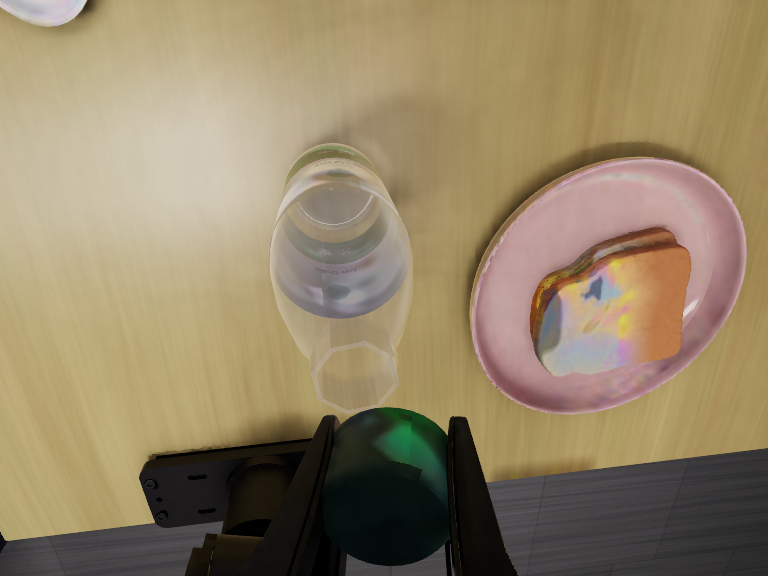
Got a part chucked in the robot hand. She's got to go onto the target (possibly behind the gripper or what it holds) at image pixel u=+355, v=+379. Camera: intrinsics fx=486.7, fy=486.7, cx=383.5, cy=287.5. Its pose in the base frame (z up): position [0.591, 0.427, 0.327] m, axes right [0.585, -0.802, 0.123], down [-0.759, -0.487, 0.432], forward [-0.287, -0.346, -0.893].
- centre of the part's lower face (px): (390, 459)
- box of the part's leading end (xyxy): [327, 407, 455, 507]
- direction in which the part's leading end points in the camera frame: [0.07, -0.39, 0.92]
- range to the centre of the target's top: 13.9 cm
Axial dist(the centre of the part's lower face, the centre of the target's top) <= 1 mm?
no
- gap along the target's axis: 22.0 mm
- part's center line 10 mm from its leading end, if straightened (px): (396, 492)
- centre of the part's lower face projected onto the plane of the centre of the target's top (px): (380, 403)
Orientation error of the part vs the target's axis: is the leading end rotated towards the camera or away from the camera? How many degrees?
3.8 deg away
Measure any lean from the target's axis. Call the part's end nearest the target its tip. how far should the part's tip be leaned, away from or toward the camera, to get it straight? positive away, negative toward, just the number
-3.8°
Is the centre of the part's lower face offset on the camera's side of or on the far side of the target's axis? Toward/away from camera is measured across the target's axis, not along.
far side
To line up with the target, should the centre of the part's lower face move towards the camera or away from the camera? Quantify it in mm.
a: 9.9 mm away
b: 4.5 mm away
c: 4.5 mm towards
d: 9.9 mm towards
d
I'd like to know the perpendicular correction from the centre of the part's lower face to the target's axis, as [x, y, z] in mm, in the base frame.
[3.2, 11.1, 0.0]
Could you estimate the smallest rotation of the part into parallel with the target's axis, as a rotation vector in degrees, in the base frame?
[11, 5, 0]
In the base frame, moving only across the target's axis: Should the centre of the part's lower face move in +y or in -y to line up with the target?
+y
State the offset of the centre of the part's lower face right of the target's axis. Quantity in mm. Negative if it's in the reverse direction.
6.1
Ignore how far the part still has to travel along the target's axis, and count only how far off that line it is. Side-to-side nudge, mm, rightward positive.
-6.1 mm
